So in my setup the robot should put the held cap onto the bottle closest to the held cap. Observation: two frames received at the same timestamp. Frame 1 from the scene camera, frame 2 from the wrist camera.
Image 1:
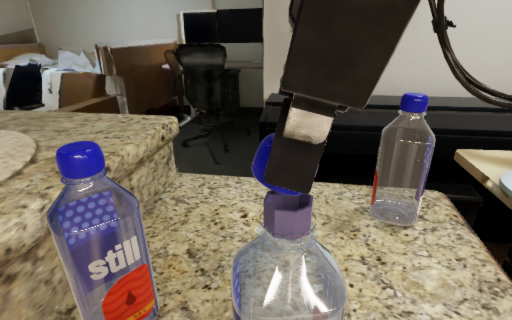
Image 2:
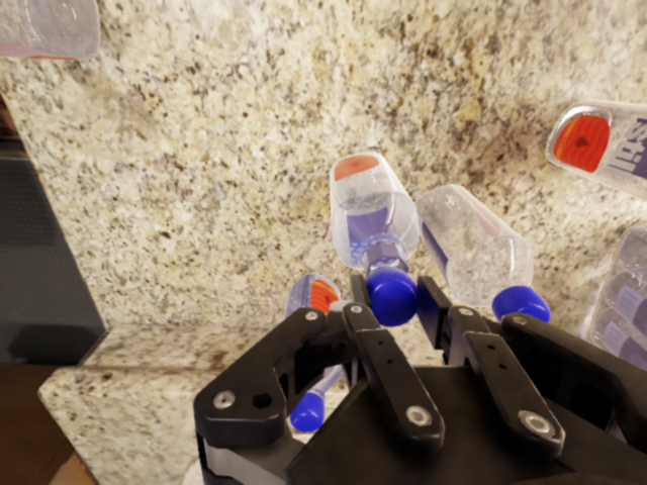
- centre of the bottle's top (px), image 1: (288, 198)
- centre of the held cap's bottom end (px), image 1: (278, 178)
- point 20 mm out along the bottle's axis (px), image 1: (289, 163)
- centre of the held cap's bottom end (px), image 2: (386, 290)
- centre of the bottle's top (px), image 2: (387, 273)
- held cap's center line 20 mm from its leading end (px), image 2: (392, 303)
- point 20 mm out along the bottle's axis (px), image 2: (393, 294)
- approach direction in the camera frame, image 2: [0.01, -0.50, 0.87]
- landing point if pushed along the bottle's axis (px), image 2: (383, 280)
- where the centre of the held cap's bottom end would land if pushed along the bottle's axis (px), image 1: (278, 195)
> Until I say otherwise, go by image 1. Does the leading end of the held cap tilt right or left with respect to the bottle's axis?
left
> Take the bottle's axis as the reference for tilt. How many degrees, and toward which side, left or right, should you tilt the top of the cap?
20.4 degrees, left
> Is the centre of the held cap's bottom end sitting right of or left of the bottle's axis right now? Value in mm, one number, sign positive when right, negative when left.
-5.3
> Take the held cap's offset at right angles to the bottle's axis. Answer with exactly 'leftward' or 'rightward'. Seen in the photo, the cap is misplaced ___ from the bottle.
leftward
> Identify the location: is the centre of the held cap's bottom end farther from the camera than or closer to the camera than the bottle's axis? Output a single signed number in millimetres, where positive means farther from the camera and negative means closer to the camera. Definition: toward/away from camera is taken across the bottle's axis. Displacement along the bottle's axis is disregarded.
2.2
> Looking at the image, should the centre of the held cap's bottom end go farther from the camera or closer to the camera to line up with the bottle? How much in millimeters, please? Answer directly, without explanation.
closer, 2.2 mm
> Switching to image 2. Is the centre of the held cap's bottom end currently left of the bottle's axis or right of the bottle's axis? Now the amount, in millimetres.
left, 3.6 mm
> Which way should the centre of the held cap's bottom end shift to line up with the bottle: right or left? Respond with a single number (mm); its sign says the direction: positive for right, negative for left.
3.6
